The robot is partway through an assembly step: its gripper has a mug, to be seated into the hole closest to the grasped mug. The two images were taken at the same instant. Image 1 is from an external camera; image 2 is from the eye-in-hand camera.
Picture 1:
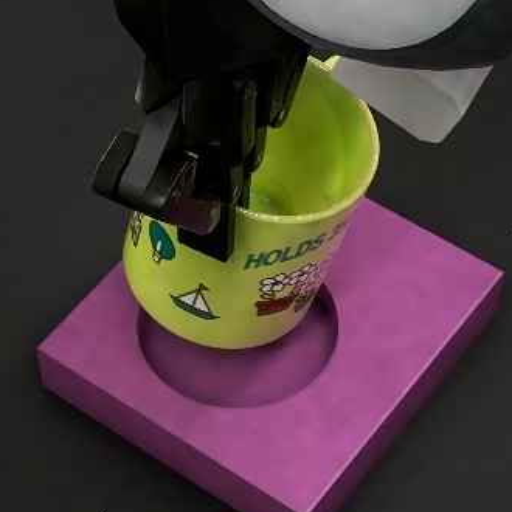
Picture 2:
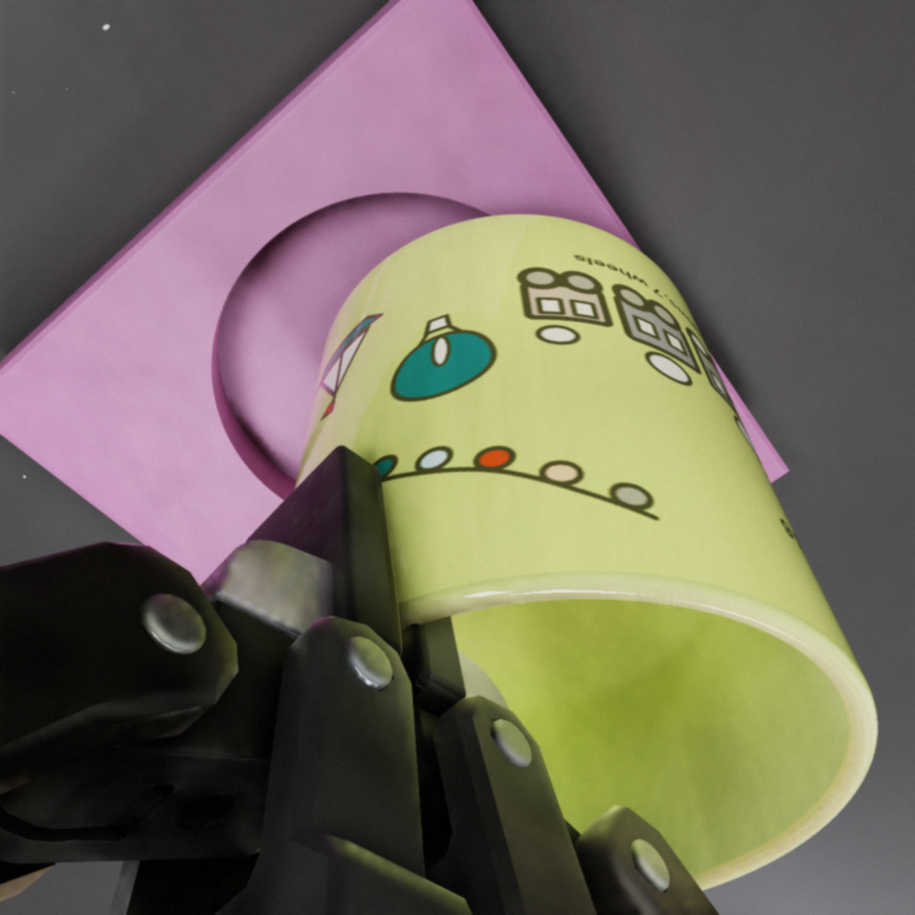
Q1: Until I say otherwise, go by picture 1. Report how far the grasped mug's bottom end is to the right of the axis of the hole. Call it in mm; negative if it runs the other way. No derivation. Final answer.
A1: -7
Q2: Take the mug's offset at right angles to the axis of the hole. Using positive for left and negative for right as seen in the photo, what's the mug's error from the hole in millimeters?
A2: +7 mm
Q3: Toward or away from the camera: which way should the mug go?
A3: Toward the camera
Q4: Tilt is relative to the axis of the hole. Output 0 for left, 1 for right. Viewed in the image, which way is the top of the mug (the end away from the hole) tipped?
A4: 1
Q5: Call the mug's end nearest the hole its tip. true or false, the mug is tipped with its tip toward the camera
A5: false
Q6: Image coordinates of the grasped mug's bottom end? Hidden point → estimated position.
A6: [219, 266]
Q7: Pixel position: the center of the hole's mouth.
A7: [237, 323]
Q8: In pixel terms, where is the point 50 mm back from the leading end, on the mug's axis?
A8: [245, 198]
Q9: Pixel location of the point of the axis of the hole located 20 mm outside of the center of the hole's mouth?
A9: [237, 295]
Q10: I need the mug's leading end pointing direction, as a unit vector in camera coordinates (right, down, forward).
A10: [-0.18, 0.52, 0.83]
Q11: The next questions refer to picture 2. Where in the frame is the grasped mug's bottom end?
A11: [509, 388]
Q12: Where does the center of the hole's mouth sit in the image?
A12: [400, 380]
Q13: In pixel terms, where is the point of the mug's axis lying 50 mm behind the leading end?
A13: [527, 549]
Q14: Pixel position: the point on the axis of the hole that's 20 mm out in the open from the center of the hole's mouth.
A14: [407, 418]
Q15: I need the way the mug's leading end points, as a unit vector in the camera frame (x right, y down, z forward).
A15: [-0.02, -0.64, 0.77]
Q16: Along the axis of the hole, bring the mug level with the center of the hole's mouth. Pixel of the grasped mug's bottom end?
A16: [501, 370]
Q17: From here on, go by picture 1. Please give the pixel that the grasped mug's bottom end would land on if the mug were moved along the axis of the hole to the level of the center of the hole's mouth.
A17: [219, 280]
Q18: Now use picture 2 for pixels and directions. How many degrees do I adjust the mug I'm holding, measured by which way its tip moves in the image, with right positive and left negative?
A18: -9°
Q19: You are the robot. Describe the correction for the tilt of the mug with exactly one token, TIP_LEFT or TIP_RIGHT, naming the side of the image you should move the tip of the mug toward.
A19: TIP_LEFT
